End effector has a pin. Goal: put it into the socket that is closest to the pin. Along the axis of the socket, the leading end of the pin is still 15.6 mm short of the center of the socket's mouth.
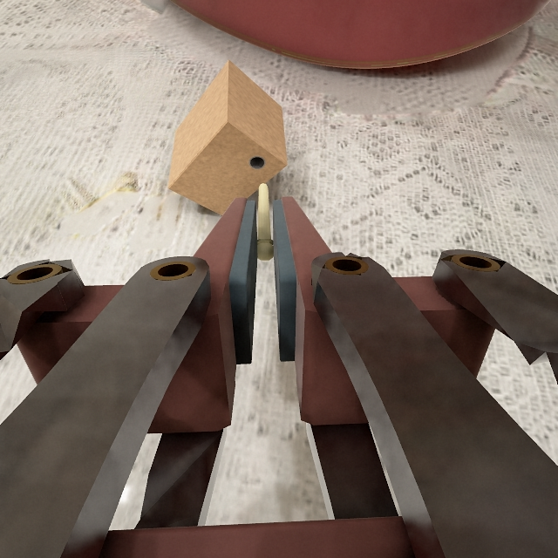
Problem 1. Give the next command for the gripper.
Tilt the pin's tail end 13° toward the viewer, pivoting on its leading end. Move the pin 2 mm to the left and 3 mm away from the viewer. Then guide it straight in.
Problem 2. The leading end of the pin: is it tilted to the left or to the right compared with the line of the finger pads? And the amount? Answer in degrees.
0°
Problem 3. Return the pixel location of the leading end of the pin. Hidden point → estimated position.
[263, 185]
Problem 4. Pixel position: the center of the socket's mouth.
[257, 162]
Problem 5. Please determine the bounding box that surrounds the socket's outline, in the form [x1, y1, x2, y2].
[250, 157, 264, 168]
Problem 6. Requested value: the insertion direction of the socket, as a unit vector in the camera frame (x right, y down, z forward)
[-0.06, -0.89, 0.45]
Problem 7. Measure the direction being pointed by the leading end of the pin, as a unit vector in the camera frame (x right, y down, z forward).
[-0.03, -0.97, 0.23]
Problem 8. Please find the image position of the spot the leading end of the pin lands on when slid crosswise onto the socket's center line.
[258, 191]
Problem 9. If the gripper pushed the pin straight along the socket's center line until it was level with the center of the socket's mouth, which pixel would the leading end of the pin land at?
[261, 156]
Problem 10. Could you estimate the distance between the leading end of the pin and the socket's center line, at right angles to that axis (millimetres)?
4 mm
